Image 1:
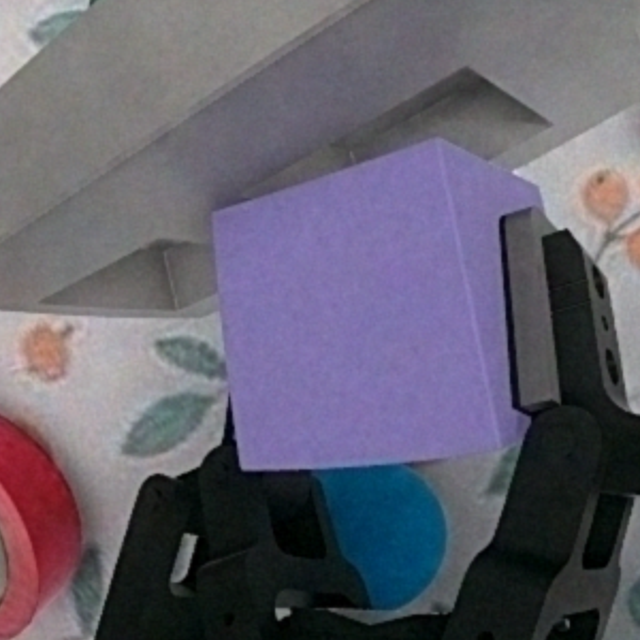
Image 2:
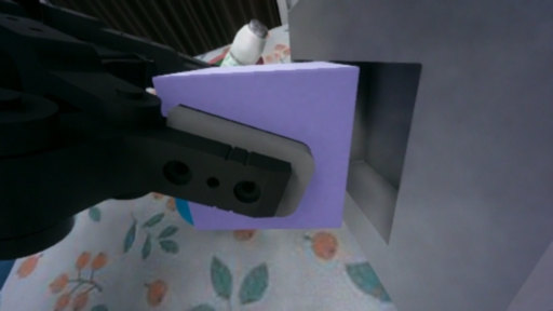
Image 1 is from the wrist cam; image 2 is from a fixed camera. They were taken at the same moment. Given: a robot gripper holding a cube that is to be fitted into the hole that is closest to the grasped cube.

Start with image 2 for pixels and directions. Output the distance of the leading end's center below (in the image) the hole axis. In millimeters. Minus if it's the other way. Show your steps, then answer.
Leading end at (330, 132), hole at (353, 138)
Gap along the axis ≈ 5.5 mm
Pushed straight in, it lands at (344, 131)
Its miss has a component of 8.9 px up in the image
Scale that way ≈ 2.66 px/mm
Offset = 8.9 / 2.66 = 3.3 mm
So: -3.3
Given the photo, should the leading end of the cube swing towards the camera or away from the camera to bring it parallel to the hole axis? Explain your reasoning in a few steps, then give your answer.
If it were straight, the cube would be seen about 70° from end-on
It's seen about 78° from end-on
Its back end leans 78 - 70 = 8° away from the camera, so its leading end points towards the camera
So: away
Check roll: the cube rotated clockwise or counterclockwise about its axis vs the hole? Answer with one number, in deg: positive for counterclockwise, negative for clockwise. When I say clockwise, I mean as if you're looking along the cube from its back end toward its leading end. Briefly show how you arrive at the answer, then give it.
Across its leading end, its midline runs from (327, 186) to (335, 63)
Matched to the hole, that would run from (327, 186) to (335, 63)
So it's rolled about 0°
So: 0
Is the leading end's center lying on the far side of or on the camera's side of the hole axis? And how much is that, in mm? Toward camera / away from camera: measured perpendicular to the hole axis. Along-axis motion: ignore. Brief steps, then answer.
Image 2: leading end at (330, 132), hole at (353, 138)
Image 1: leading end at (385, 201), hole at (409, 160)
Let g be the gap along the axis, d the offset away from image 2's camera, and s the offset downward in image 2
s ≈ -3.4 mm
In image 2 it looks 8.1 mm out along the axis: 0.9 g + 0.43 d + 0.01 s = 8.1
In image 1 it looks -7.6 mm across the axis (right is positive): -0.7 d + 0.72 s = -7.6
Solving: g = 5.5 mm, d = 7.4 mm
So: far side, 7.4 mm
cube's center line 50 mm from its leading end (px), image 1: (429, 443)
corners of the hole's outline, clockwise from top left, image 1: (235, 196), (465, 65), (554, 124), (373, 220)
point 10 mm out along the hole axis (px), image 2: (327, 142)
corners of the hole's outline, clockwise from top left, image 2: (328, 60), (422, 63), (388, 246), (328, 166)
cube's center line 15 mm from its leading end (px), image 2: (292, 134)
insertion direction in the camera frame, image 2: [0.99, -0.15, 0.07]
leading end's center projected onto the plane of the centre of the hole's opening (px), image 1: (376, 177)
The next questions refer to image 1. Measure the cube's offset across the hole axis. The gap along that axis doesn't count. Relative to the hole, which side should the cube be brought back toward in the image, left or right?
Right
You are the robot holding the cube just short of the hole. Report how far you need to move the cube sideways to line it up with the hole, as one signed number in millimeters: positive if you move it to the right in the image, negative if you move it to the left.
+7.6 mm
